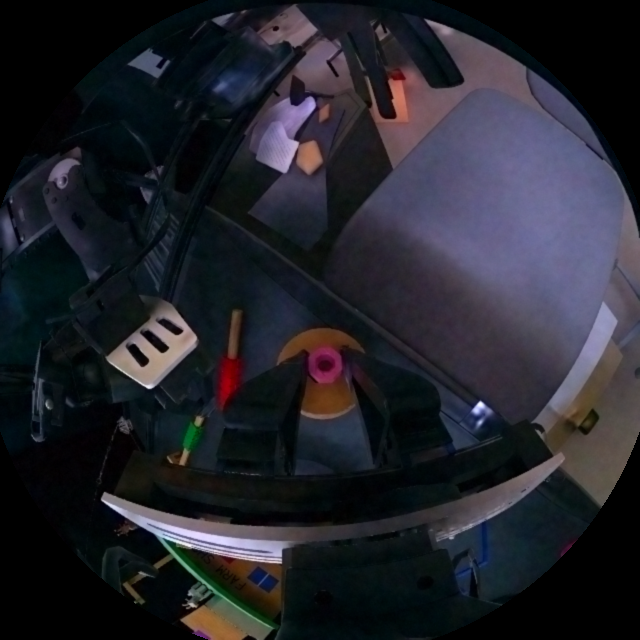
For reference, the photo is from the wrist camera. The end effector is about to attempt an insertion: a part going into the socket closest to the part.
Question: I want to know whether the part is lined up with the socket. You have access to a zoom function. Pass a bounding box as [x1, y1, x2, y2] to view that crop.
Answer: [280, 320, 380, 420]
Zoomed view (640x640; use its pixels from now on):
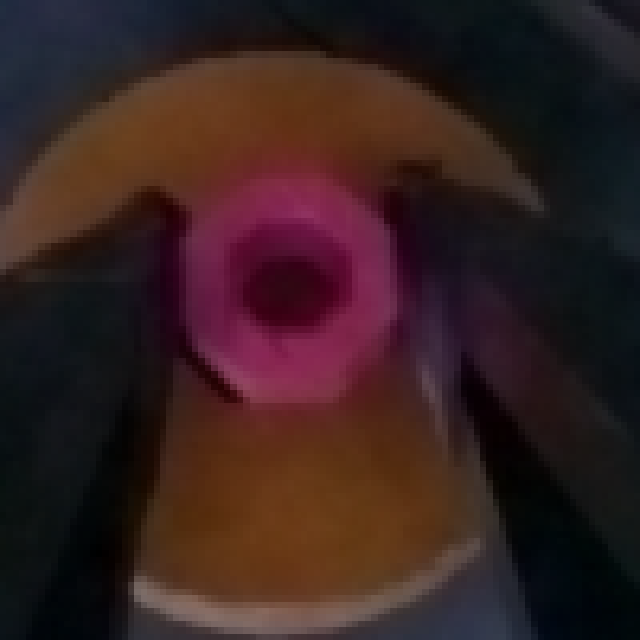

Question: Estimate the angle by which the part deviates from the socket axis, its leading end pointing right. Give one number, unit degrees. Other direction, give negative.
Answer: 0

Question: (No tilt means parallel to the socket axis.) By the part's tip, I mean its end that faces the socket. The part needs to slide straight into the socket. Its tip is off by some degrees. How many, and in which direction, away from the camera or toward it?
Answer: 7 degrees, away from the camera.
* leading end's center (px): (289, 307)
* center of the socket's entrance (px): (272, 309)
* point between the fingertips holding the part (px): (283, 211)
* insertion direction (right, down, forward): [0.03, 0.54, 0.84]
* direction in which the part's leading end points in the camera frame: [0.02, 0.43, 0.90]
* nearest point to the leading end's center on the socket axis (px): (271, 298)
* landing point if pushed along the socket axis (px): (289, 318)
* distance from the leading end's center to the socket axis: 2.1 mm
